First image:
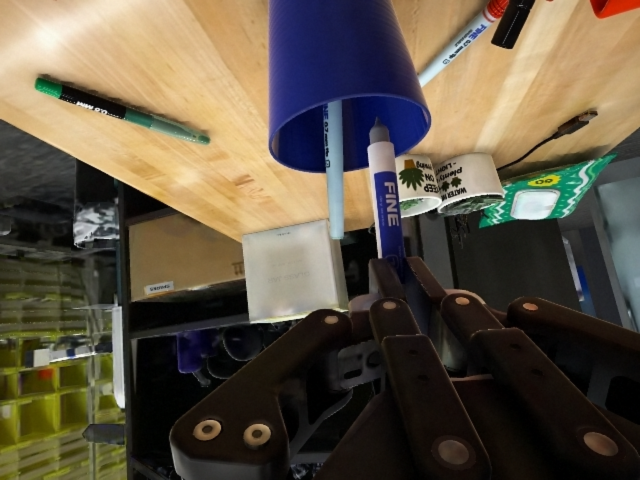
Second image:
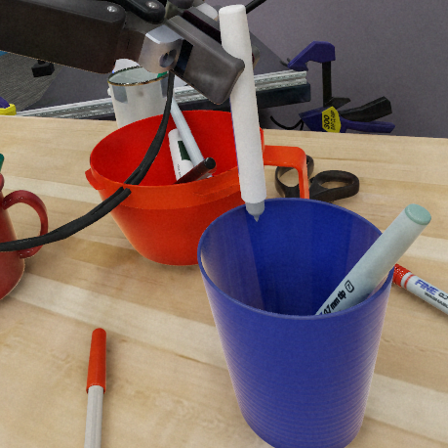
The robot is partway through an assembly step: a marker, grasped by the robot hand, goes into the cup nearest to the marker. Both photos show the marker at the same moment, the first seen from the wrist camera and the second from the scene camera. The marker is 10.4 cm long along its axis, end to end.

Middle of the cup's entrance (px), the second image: (289, 246)
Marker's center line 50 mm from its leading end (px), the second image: (246, 130)
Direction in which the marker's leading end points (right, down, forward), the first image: [-0.06, -0.98, 0.21]
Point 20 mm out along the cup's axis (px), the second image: (287, 208)
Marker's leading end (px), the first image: (377, 116)
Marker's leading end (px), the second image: (256, 221)
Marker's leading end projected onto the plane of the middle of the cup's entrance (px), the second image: (256, 221)
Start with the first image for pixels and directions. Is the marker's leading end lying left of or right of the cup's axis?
Right
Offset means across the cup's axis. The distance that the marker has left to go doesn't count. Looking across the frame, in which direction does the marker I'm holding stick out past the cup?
To the right.
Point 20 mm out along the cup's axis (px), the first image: (355, 178)
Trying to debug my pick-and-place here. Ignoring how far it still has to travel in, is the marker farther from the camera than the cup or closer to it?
Closer
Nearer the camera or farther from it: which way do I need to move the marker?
Farther from it.
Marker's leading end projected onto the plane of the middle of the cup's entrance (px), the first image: (377, 116)
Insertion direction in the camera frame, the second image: [0.16, 0.91, 0.38]
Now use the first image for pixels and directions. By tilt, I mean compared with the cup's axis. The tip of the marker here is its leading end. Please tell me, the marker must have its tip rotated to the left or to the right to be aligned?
To the left.
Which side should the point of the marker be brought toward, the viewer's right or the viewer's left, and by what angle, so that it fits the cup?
The viewer's left, 4.3°
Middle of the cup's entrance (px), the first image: (349, 141)
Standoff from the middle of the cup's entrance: 0.1 mm
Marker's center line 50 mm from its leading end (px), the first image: (387, 223)
